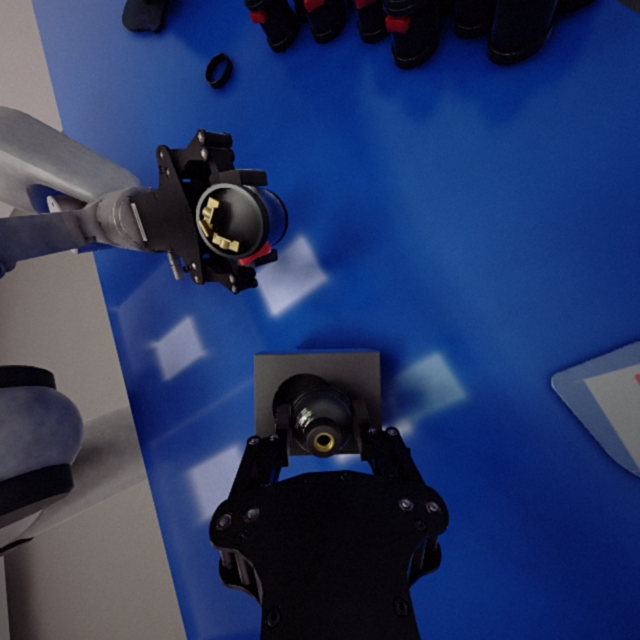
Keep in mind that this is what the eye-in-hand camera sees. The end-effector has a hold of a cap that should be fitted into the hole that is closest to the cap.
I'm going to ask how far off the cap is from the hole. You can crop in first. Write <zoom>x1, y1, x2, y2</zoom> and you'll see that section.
<zoom>220, 300, 420, 500</zoom>
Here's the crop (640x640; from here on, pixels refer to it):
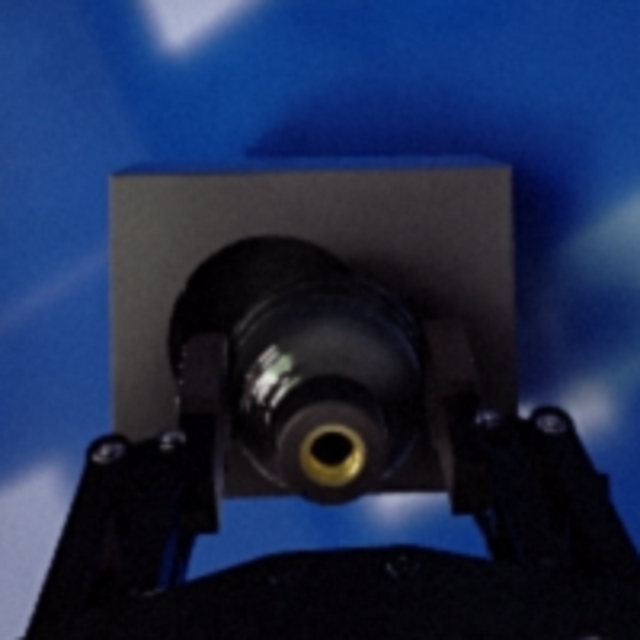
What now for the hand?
Tilt the cap's tail end 9° nearer to the camera, pivoting on its leading end. Shift the cap 11.1 mm to the left and 4.1 mm nearer to the camera. Then slide it straight in.
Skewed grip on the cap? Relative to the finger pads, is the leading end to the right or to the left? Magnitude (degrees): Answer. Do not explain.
0°
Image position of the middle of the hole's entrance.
[272, 340]
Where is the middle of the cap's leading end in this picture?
[324, 366]
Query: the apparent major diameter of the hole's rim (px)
212 px
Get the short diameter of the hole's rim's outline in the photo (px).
207 px
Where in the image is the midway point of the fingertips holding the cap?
[326, 377]
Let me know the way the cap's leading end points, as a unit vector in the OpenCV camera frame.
[-0.04, -0.12, 0.99]
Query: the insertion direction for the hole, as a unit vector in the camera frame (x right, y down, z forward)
[-0.02, 0.04, 1.00]
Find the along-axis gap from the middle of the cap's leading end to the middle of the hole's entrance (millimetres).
4.2 mm
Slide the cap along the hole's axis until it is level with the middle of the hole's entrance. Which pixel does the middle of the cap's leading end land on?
[324, 360]
